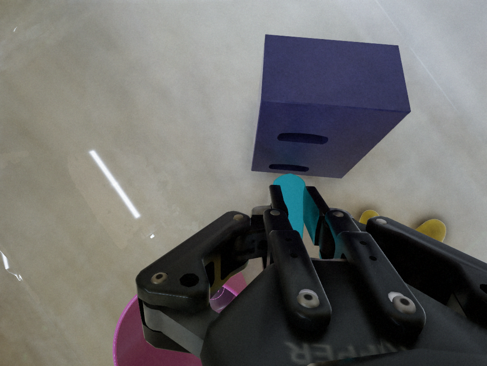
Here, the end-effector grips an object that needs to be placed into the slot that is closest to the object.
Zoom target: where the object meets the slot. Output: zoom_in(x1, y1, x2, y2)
zoom_in(230, 120, 330, 220)
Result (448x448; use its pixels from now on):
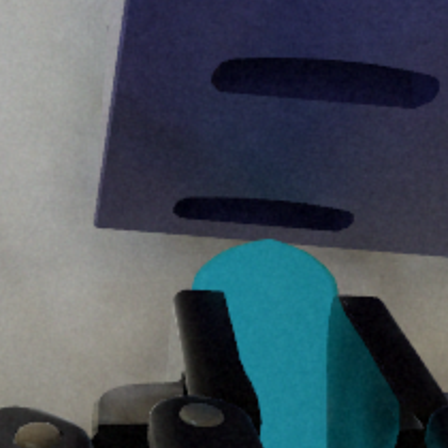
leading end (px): [266, 241]
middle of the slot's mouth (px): [264, 212]
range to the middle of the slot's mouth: 17.4 cm
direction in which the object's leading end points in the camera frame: [0.04, -0.99, 0.15]
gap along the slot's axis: 3.1 mm
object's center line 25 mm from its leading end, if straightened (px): [263, 400]
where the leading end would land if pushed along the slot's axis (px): [266, 223]
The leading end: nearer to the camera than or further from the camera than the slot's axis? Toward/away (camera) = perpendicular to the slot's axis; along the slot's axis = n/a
further
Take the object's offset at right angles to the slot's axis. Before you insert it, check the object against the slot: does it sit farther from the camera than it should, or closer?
Farther
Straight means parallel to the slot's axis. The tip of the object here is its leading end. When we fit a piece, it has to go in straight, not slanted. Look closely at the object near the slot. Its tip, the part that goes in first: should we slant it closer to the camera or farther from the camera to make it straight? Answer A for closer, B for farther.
B
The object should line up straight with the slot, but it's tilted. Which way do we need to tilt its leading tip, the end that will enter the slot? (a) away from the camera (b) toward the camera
a
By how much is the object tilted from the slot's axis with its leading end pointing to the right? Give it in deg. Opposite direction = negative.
0
